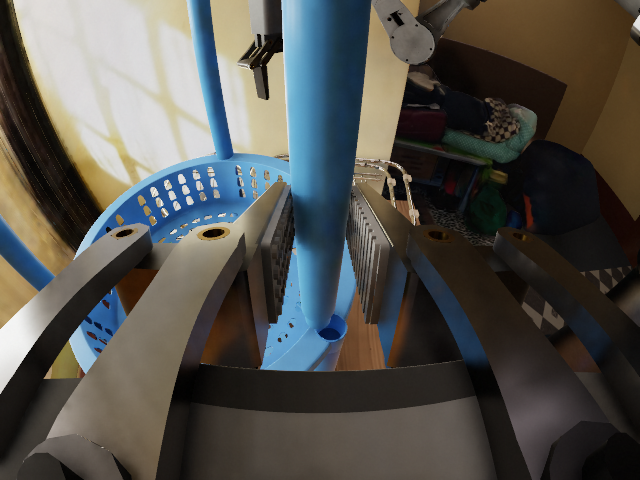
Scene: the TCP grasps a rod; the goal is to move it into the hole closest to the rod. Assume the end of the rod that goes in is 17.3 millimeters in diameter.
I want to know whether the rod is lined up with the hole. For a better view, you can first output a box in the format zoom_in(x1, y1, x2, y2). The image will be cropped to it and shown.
zoom_in(280, 260, 380, 360)
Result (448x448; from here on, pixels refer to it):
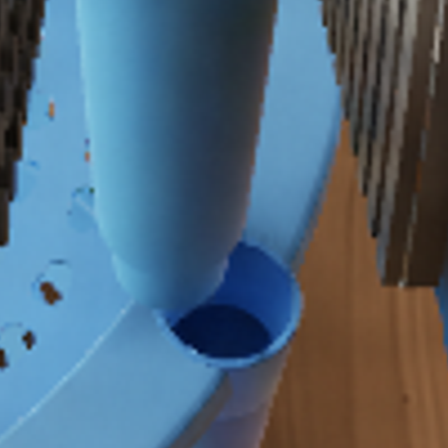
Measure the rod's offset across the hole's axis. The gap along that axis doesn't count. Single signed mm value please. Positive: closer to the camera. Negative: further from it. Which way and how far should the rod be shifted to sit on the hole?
4.9
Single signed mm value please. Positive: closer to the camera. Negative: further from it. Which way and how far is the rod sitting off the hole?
-4.9
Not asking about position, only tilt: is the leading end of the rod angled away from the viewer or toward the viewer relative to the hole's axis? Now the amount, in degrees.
0°
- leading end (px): (170, 260)
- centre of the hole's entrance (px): (227, 299)
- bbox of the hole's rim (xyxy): [163, 242, 290, 359]
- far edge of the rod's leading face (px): (174, 211)
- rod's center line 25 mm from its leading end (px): (172, 188)
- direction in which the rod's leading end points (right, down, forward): [-0.02, 0.64, 0.77]
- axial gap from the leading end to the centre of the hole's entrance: 0.0021 m
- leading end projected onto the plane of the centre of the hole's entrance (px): (170, 266)
